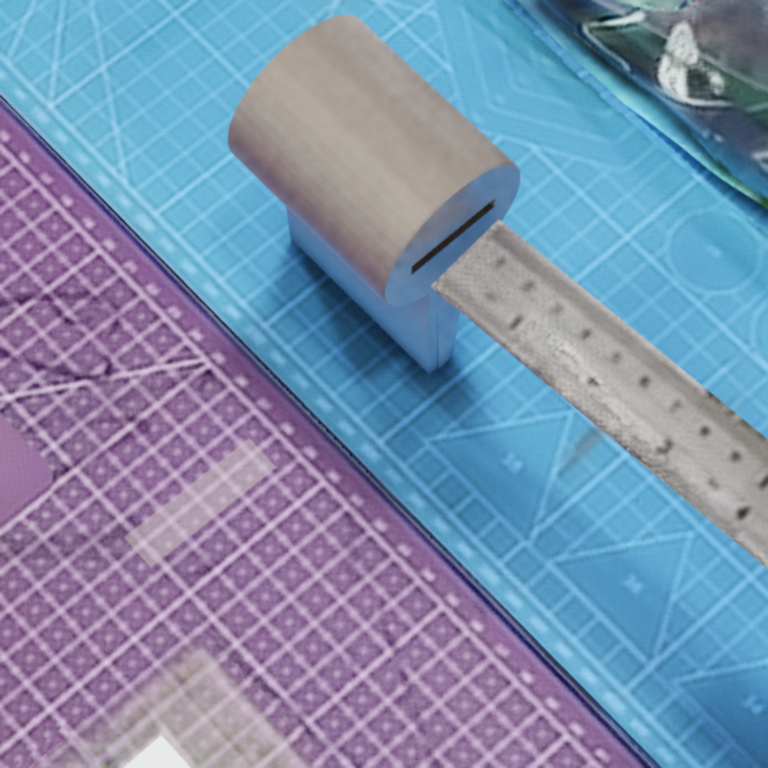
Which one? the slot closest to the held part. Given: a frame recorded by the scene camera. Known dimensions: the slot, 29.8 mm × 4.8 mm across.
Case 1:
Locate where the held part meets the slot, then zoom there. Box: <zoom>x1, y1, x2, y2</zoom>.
<zoom>338, 100, 768, 530</zoom>
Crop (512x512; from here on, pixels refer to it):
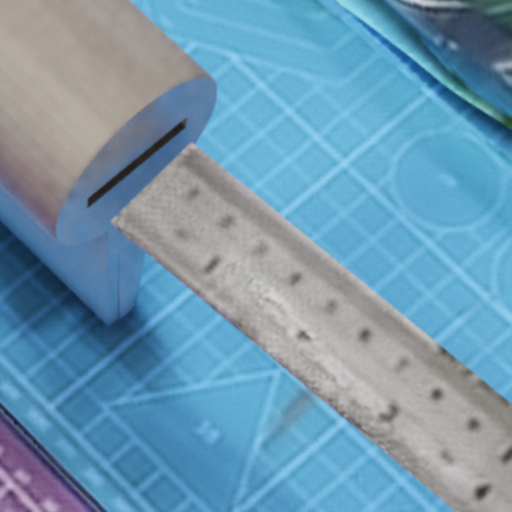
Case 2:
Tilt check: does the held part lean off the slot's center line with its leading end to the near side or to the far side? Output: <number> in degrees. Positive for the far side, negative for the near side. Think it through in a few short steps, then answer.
If it were straight, the held part would be seen about 72° from end-on
It's seen about 74° from end-on
Its rear end leans 74 - 72 = 2° to the far side, so its leading end points to the near side
Answer: -2
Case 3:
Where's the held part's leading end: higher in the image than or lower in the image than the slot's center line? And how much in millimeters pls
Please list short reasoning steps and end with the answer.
Leading end at (151, 182), slot at (137, 162)
Gap along the axis ≈ 5.6 mm
Pushed straight in, it lands at (133, 165)
Its miss has a component of 4.3 px toward the bottom of the picture
Scale that way ≈ 4.57 px/mm
Offset = 4.3 / 4.57 = 0.9 mm
Answer: lower, 0.9 mm
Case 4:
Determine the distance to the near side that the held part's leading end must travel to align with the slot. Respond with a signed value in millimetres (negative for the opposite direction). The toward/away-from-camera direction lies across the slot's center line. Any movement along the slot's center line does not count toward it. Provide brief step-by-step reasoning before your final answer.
Leading end at (151, 182), slot at (137, 162)
Gap along the axis ≈ 5.6 mm
Pushed straight in, it lands at (133, 165)
Its miss has a component of 0.6 px to the near side
Scale that way ≈ 1.43 px/mm
Offset = 0.6 / 1.43 = 0.4 mm
Answer: -0.4
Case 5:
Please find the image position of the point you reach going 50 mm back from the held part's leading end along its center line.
(324, 325)
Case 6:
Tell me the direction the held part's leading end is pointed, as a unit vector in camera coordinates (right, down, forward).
[-0.73, -0.63, 0.26]
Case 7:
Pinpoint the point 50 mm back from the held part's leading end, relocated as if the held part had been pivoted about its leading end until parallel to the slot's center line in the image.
(312, 336)
